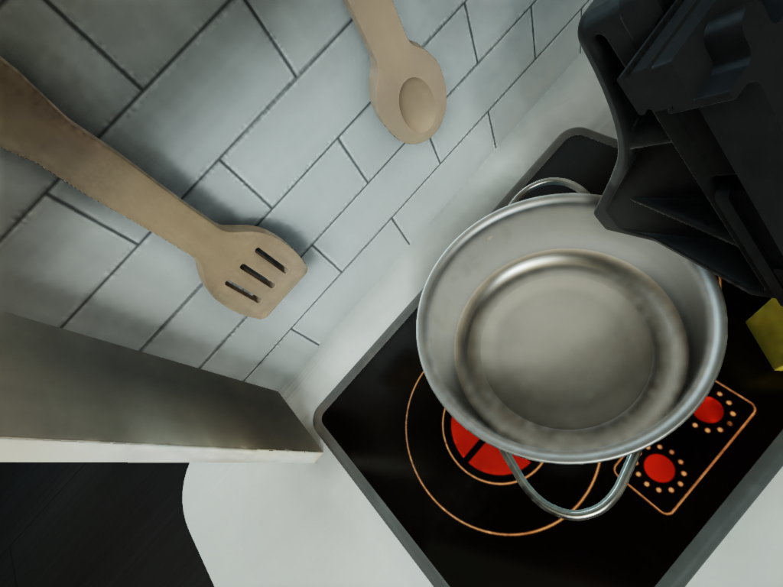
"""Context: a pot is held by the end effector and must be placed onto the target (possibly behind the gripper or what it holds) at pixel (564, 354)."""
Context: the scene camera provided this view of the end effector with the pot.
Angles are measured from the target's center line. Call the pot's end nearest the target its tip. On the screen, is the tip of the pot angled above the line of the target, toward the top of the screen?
No
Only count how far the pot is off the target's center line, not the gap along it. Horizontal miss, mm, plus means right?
-2.3 mm
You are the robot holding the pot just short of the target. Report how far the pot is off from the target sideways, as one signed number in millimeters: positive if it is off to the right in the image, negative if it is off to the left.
-2.3 mm
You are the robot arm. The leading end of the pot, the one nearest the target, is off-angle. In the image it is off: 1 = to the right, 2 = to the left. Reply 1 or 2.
1
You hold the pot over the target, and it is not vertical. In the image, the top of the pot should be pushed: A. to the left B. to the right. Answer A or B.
B
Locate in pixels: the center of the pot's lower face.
(559, 347)
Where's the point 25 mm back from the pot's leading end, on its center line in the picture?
(554, 331)
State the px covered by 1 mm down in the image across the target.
1.7
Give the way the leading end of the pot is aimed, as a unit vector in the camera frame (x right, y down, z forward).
[0.43, 0.41, 0.81]
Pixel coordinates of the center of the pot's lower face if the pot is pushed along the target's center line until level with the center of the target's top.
(559, 355)
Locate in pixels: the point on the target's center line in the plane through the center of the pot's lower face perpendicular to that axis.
(563, 346)
